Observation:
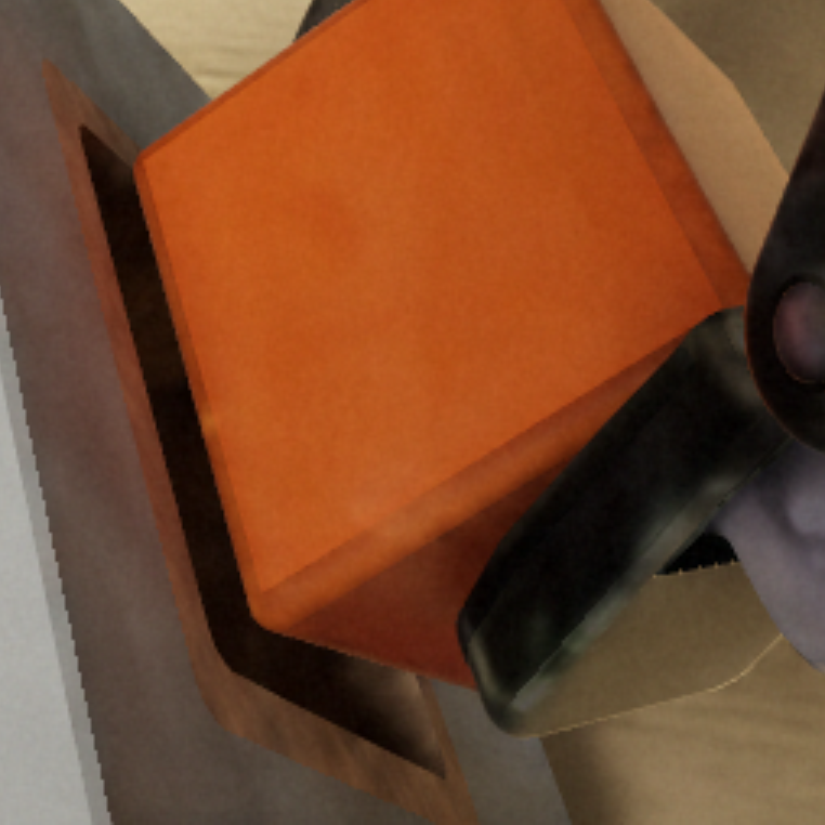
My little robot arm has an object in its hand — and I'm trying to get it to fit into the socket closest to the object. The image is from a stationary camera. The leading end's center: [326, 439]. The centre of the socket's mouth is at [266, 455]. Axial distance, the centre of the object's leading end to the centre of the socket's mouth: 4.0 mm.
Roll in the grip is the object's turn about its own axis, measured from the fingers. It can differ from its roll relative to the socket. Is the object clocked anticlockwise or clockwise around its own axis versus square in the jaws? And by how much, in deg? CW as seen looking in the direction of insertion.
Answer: Anticlockwise, 1 degree
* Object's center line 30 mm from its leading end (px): [642, 241]
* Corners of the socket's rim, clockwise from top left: [73, 114], [296, 322], [453, 785], [218, 664]

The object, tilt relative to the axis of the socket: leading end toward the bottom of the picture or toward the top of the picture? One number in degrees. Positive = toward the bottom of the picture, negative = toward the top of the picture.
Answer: 5

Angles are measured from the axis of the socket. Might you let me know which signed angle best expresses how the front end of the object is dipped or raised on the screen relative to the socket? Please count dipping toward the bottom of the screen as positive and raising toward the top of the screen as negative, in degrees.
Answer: +5°
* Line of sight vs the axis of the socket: 75 degrees

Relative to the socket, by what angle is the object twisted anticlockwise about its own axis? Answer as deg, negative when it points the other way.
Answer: -1
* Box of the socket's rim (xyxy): [73, 114, 453, 785]
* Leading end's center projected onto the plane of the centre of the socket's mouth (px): [281, 462]

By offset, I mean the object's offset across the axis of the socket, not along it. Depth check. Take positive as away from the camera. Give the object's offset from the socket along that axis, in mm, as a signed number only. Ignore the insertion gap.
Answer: +3.1

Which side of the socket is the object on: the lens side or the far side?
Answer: the far side

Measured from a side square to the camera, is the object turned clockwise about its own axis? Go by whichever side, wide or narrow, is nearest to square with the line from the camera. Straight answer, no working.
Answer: Yes

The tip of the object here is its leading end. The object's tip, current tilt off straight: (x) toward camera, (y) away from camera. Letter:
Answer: y

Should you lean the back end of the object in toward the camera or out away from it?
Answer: away

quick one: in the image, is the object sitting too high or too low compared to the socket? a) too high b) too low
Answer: b
